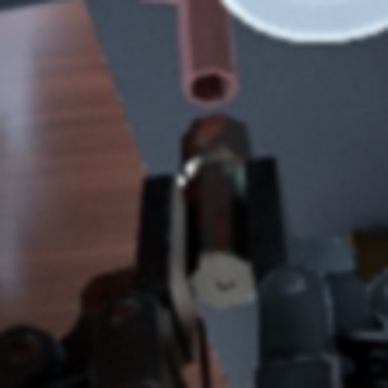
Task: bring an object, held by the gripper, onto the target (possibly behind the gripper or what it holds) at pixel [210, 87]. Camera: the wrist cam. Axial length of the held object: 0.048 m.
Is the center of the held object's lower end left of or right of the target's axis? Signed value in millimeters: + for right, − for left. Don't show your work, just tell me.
0.3
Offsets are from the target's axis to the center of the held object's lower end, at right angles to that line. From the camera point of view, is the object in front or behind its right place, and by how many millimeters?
Behind, 8.4 mm
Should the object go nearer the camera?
Yes
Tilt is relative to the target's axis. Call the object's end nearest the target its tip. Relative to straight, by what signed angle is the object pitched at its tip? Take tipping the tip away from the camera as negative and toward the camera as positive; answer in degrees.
-15.1°
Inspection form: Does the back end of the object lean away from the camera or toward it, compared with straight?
The back end leans 15.1° toward the camera.
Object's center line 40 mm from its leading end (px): (224, 256)
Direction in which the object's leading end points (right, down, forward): [-0.08, -0.61, 0.79]
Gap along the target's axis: 9.9 mm
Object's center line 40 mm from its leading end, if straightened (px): (230, 287)
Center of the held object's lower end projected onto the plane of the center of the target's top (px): (213, 110)
